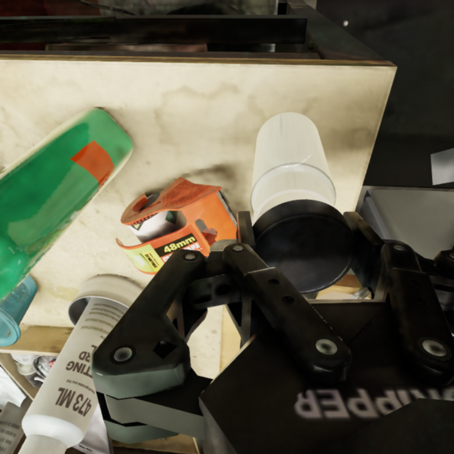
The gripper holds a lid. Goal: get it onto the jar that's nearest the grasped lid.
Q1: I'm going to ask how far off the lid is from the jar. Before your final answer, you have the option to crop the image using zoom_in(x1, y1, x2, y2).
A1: zoom_in(190, 140, 360, 310)
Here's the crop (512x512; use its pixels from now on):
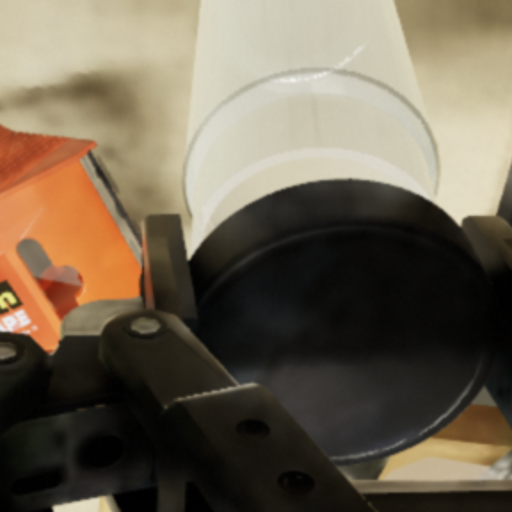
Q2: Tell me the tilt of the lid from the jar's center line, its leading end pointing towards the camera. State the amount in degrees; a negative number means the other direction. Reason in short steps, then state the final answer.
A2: If it were straight, the lid would be seen about 40° from end-on
It's seen about 39° from end-on
Its rear end leans 40 - 39 = 1° towards the camera, so its leading end points away from the camera
Answer: -1
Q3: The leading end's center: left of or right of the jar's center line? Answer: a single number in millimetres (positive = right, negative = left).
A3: +0.9
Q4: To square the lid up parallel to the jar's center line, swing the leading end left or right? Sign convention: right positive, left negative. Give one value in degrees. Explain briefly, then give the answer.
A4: Leading end at [325, 310]
10 mm back along its center line: [335, 348]
If it were straight, that would be at [329, 351]
The difference has a component of 7.0 px right
At about 6.43 px/mm, that's 7.0 / 6.43 = 1.1 mm
Its rear end leans asin(1.1 / 10) = 6° that way, so its leading end points left
Answer: +6
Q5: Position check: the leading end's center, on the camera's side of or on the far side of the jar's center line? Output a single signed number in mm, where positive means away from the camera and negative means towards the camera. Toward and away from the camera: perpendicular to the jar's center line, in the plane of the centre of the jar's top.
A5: +9.3
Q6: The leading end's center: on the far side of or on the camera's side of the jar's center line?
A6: Far side
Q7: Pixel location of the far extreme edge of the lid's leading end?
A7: [335, 419]
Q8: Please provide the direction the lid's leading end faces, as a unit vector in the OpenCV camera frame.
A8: [0.01, -0.57, 0.82]
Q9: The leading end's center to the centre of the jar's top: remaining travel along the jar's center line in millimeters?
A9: 3.2 mm
